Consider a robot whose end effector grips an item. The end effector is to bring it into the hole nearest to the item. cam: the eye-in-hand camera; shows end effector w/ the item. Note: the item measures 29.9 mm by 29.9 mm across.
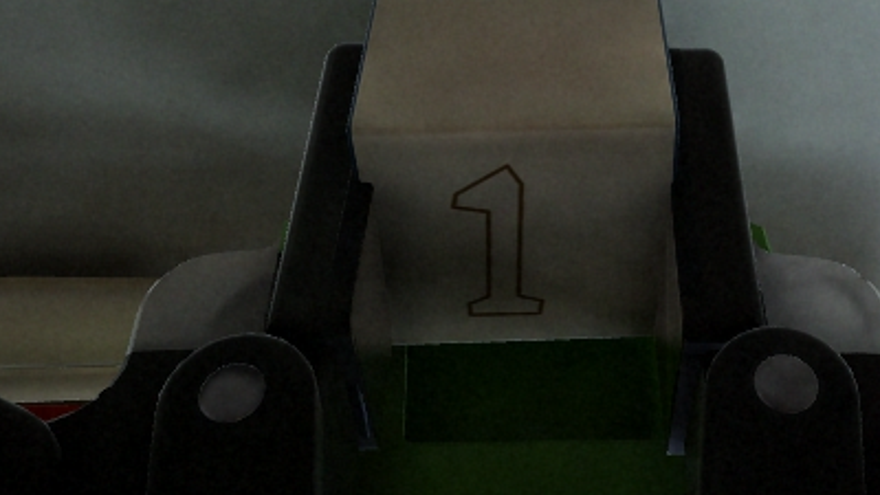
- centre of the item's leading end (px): [528, 243]
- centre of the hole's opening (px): [541, 328]
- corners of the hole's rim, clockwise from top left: [410, 233], [652, 236], [692, 438], [402, 442]
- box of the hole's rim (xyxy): [402, 233, 692, 442]
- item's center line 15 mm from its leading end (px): [522, 144]
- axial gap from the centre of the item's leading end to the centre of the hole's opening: 10 mm
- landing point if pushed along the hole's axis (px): [521, 299]
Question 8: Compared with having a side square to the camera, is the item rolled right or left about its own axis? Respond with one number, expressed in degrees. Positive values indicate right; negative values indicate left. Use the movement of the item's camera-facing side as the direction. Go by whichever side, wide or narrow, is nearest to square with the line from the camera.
-2.8
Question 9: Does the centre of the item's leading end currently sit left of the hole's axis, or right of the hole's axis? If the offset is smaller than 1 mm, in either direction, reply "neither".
left
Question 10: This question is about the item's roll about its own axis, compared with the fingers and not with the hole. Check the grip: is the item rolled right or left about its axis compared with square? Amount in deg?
0.4° right
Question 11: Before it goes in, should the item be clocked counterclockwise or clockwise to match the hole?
counterclockwise
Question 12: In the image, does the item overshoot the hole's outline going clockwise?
Yes.
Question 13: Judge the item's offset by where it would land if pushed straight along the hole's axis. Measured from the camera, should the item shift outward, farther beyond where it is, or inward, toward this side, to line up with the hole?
Inward
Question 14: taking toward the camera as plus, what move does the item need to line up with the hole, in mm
+4 mm
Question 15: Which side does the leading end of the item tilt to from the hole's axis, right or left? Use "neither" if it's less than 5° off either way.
right
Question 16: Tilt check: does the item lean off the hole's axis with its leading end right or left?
right
